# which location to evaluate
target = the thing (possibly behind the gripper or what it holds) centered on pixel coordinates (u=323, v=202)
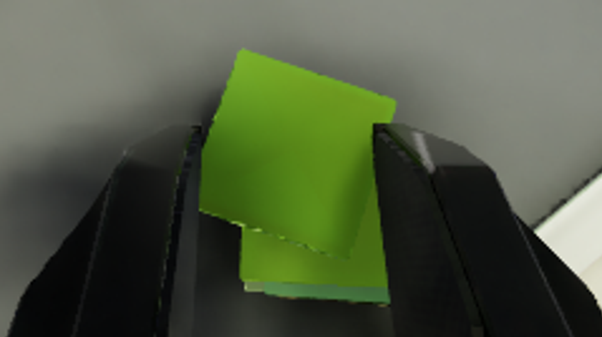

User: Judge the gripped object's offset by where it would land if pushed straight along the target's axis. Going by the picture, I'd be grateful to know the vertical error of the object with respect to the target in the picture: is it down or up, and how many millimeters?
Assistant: Up, 7 mm
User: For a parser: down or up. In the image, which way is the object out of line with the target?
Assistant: up
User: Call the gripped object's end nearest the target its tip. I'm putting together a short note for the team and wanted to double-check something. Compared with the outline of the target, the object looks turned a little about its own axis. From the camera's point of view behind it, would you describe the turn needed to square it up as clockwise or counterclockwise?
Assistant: Counterclockwise
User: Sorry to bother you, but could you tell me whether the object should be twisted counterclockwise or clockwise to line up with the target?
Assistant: Counterclockwise
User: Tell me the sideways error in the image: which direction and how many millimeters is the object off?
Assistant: Left, 5 mm
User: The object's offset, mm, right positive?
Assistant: -5 mm
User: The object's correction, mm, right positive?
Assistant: 5 mm
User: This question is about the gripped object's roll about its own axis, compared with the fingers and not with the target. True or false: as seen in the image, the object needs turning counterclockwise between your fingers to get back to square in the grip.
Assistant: True
